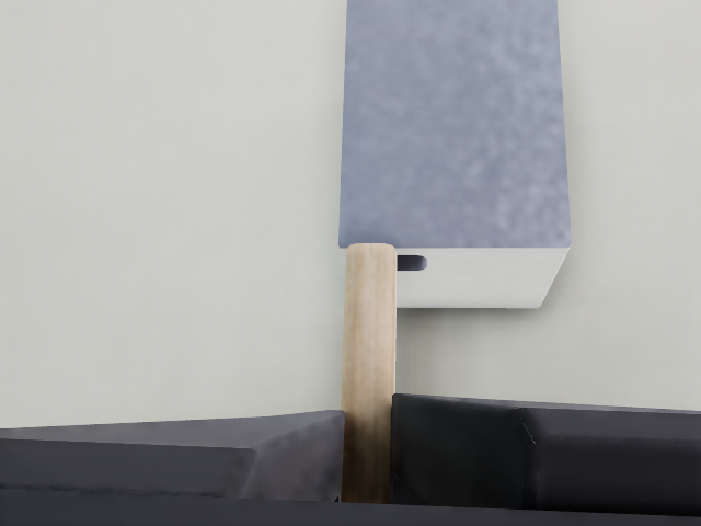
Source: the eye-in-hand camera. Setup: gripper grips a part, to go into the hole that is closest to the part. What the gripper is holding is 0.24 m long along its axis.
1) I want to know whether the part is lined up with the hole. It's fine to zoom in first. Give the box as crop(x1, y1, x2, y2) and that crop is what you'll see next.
crop(220, 210, 470, 460)
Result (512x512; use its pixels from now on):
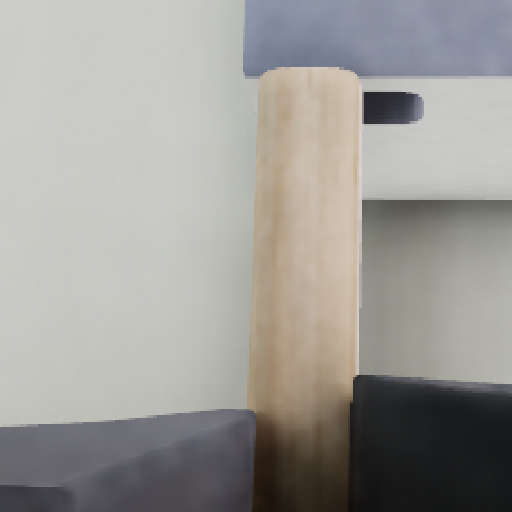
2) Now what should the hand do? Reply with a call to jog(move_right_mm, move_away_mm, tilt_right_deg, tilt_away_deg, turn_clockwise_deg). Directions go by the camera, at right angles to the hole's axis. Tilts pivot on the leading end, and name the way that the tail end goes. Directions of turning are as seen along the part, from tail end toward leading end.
jog(4.7, 7.4, 0, 3, 0)
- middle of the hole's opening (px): (372, 108)
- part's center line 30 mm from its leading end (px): (301, 490)
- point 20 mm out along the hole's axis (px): (369, 360)
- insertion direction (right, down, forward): [0.03, -0.95, 0.32]
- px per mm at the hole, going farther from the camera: 4.0
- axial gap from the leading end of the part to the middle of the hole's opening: 0.7 mm
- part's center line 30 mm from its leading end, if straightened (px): (302, 493)
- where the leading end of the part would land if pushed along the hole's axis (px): (311, 75)
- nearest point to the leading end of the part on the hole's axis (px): (372, 116)
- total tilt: 3 deg
